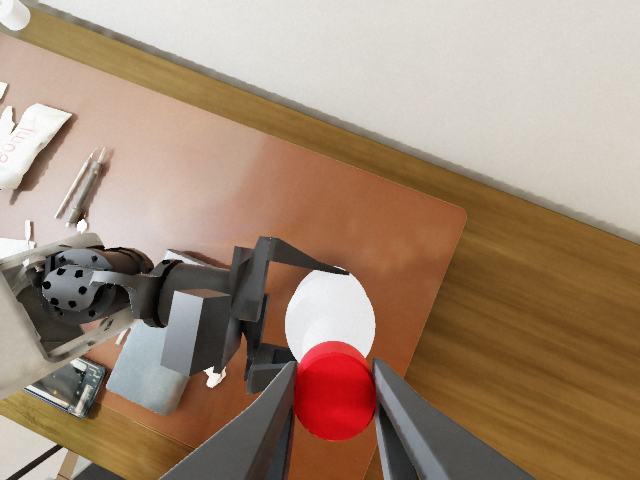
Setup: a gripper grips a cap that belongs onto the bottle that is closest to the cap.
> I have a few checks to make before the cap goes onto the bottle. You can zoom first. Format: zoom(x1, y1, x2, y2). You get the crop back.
zoom(280, 280, 440, 440)
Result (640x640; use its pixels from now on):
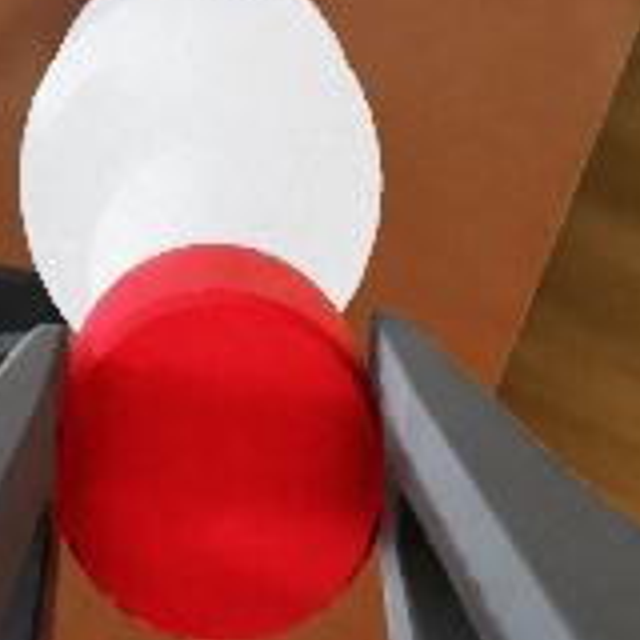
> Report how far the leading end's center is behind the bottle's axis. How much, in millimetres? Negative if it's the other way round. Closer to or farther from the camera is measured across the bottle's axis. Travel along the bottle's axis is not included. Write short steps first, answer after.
Leading end at (214, 396), bottle at (197, 341)
Gap along the axis ≈ 24.3 mm
Pushed straight on, it lands at (212, 310)
Its miss has a component of 30.5 px toward the viewer
Scale that way ≈ 8.2 px/mm
Offset = 30.5 / 8.2 = 3.7 mm
So: -3.7
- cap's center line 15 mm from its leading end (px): (219, 468)
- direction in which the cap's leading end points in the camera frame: [0.02, 0.09, 1.00]
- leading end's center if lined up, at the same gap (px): (195, 433)
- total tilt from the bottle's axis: 1°
